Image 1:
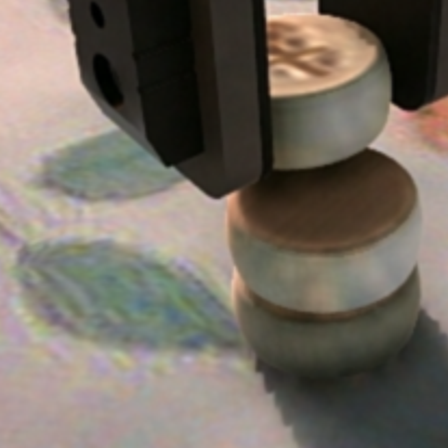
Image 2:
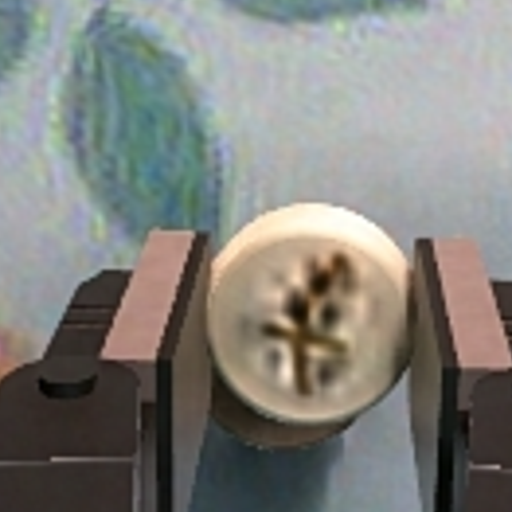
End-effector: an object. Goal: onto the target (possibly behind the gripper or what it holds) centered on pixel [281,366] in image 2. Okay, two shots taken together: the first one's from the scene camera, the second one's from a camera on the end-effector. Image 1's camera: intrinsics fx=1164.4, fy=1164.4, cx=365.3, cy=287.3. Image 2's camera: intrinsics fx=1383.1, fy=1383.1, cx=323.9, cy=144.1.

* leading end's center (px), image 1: [295, 123]
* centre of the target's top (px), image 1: [323, 192]
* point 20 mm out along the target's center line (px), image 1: [316, 49]
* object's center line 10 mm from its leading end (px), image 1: [289, 53]
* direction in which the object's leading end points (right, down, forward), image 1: [0.05, 0.79, 0.62]
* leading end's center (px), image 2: [312, 300]
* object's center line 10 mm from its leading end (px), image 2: [310, 328]
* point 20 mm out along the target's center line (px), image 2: [270, 445]
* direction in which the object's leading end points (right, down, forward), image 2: [0.02, -0.20, 0.98]
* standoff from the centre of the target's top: 3.2 mm
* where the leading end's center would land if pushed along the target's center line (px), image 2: [313, 289]
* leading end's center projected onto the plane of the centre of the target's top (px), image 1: [297, 144]
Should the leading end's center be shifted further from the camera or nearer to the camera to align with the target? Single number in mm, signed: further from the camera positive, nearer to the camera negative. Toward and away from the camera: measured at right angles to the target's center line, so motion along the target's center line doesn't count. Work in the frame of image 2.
10.6
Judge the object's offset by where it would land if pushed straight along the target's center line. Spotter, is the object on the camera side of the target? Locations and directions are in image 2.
Yes
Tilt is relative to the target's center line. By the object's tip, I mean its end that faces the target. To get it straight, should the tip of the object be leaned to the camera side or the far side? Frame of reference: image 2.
Lean it 4° to the camera side.
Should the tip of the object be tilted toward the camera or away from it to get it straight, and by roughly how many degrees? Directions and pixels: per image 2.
Toward the camera, 4°
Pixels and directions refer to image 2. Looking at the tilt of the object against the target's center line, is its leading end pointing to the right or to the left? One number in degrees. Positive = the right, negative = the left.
0
